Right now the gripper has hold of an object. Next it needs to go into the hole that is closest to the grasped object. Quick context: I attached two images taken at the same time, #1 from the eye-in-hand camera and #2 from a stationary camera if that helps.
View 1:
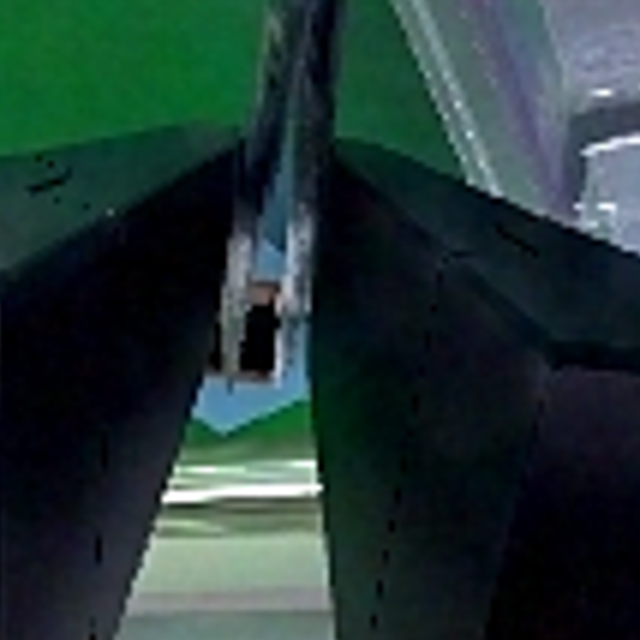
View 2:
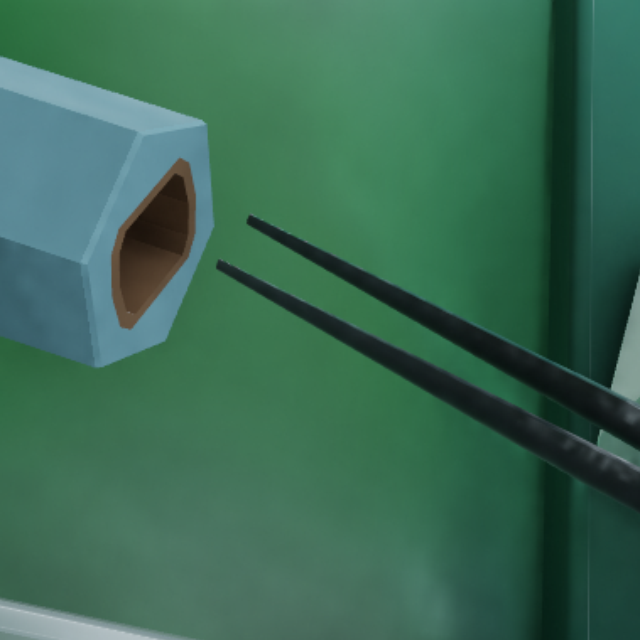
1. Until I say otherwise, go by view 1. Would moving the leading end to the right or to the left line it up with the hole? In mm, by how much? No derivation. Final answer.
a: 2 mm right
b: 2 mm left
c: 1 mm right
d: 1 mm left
b
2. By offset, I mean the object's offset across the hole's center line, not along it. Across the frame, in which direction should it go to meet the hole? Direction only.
left
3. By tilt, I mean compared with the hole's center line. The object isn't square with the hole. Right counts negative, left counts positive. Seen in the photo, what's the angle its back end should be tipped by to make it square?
2°
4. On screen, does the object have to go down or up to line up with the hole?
Up
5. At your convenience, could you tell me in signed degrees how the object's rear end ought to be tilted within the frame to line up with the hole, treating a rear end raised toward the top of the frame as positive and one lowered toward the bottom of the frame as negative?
-15°
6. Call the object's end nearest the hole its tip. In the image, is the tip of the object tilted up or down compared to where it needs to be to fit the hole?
down
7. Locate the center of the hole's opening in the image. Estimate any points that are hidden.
(232, 328)
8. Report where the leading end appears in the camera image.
(252, 386)
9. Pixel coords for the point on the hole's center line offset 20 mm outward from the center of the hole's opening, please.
(231, 322)
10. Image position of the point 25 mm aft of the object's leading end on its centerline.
(260, 328)
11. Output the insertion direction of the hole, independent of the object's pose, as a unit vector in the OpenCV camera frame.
[-0.01, 0.03, 1.00]
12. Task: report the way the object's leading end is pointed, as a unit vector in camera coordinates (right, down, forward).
[-0.04, 0.28, 0.96]
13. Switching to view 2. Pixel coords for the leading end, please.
(233, 241)
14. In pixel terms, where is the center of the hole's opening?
(155, 244)
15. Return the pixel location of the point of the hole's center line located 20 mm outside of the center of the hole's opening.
(338, 304)
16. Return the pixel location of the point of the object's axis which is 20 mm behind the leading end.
(419, 341)
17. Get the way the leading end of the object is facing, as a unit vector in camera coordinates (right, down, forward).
[-0.88, -0.47, -0.08]
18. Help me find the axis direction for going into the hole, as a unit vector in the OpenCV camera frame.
[-0.94, -0.31, 0.11]
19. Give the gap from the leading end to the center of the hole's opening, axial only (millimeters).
11
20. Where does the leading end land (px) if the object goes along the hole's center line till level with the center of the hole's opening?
(132, 208)
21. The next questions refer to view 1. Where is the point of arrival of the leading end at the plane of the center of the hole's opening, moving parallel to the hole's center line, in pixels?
(252, 386)
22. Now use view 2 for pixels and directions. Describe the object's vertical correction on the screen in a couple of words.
Move it down
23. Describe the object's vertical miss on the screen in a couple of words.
Too far up
